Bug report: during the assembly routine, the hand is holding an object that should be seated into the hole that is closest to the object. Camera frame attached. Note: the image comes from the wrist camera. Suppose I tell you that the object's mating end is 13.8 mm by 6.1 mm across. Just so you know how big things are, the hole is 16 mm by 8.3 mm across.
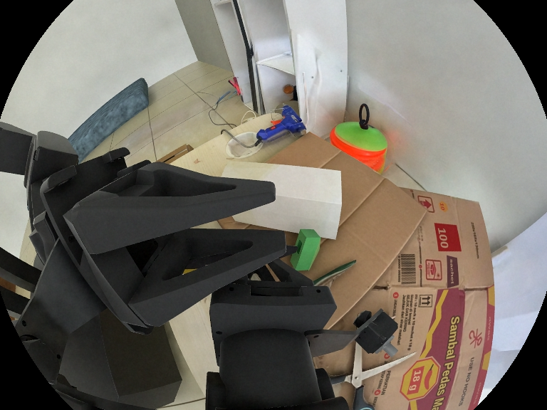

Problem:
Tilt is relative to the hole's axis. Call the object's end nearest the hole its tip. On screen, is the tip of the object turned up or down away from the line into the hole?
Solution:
up
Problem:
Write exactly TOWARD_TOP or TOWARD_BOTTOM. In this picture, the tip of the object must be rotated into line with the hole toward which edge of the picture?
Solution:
TOWARD_BOTTOM
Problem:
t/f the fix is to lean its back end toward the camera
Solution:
false
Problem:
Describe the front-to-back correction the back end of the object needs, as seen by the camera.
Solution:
Leaning away from the camera
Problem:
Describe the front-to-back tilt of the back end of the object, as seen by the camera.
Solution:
Leaning toward the camera
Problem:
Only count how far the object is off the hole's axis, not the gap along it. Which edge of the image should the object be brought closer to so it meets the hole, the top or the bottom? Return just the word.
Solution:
top
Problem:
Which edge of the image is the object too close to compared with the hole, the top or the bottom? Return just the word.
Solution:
bottom
